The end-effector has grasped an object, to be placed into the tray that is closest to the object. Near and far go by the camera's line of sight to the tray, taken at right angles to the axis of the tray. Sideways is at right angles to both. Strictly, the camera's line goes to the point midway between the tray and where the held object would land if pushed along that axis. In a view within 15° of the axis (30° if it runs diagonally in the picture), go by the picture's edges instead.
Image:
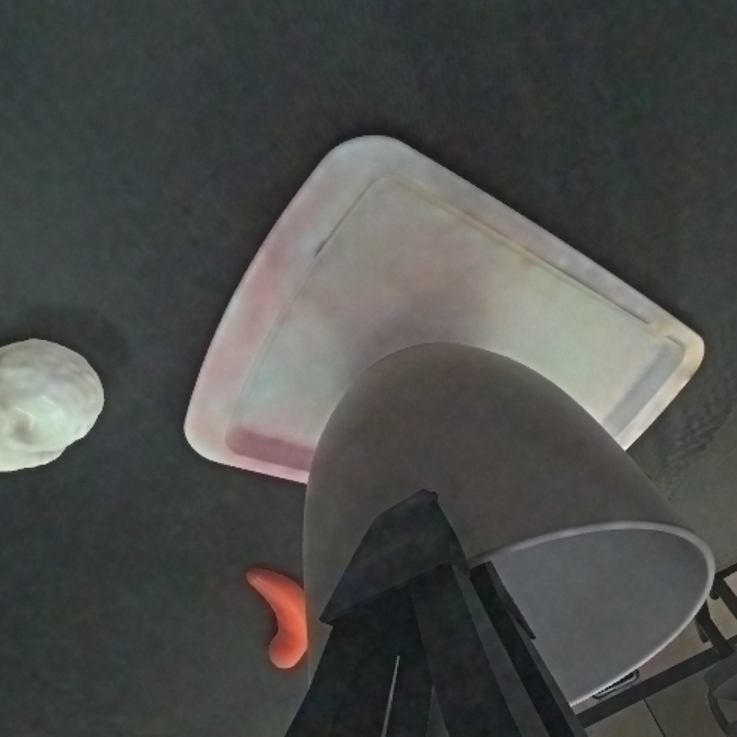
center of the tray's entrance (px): (476, 396)
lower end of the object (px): (423, 413)
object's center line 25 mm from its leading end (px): (440, 454)
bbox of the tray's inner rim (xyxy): [205, 153, 697, 521]
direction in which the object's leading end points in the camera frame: [-0.27, -0.64, 0.72]
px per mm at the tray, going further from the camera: 1.5
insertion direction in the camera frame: [-0.29, -0.64, 0.72]
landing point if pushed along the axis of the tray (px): (420, 406)
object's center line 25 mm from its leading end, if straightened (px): (440, 454)
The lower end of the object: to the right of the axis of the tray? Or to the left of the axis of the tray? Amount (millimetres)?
25 mm left
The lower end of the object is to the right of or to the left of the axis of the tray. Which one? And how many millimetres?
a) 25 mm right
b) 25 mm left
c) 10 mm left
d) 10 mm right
b
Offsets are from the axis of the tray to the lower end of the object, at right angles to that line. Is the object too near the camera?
Yes
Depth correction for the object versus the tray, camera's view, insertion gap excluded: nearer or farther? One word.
farther
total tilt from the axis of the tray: 0.9 degrees
